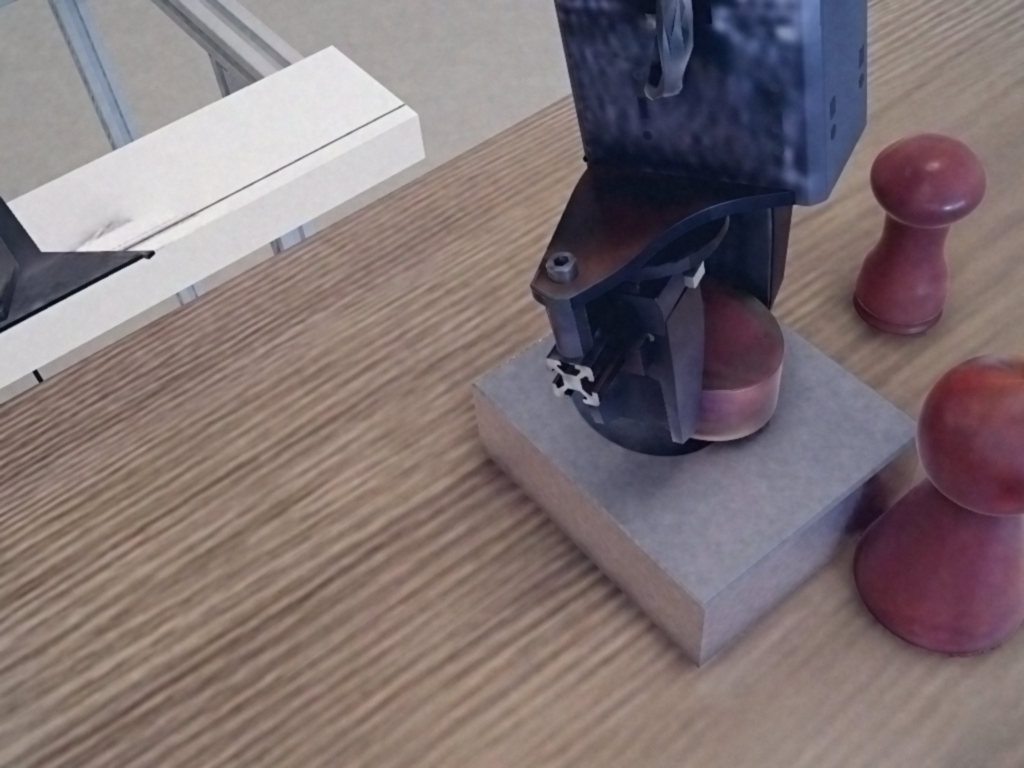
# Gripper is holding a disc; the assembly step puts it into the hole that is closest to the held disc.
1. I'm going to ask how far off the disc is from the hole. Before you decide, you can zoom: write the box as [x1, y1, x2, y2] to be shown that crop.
[510, 150, 930, 570]
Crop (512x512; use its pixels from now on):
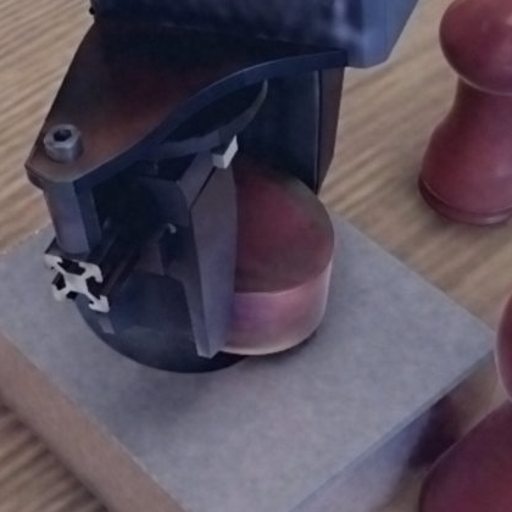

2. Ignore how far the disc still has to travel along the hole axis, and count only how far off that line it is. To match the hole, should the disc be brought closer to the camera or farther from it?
Closer

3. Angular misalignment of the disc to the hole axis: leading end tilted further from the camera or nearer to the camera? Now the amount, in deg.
Nearer, 1°

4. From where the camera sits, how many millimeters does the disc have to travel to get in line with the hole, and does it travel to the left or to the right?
12 mm, to the left

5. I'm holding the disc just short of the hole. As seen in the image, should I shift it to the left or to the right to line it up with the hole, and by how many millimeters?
To the left, 12 mm
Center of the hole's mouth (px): (169, 291)
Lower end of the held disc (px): (229, 281)
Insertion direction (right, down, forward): [0.08, 0.64, 0.77]
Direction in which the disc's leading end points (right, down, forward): [0.07, 0.65, 0.75]
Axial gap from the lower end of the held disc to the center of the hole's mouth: 2 mm
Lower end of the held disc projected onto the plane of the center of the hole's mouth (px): (228, 286)
